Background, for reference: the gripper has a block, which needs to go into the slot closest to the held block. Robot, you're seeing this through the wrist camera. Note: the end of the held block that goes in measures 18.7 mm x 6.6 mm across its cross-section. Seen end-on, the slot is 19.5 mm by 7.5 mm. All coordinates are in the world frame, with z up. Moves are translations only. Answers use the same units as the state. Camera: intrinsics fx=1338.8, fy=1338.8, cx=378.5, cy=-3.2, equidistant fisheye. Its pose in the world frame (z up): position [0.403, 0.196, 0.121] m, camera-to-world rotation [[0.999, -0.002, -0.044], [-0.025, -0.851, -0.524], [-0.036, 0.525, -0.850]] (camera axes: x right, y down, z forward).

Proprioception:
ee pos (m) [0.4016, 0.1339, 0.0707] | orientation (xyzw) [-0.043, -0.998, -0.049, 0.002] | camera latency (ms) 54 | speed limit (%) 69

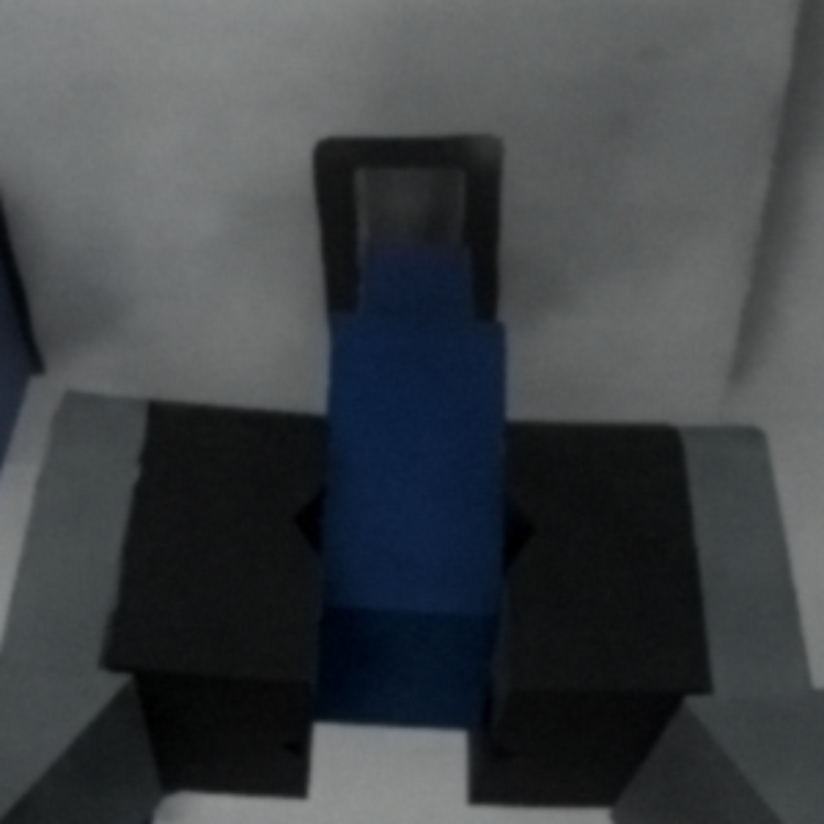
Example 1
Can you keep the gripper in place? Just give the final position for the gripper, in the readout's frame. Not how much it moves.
[0.4016, 0.1339, 0.0707]

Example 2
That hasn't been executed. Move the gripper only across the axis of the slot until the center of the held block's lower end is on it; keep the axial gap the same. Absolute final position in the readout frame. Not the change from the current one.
[0.4018, 0.1336, 0.0707]
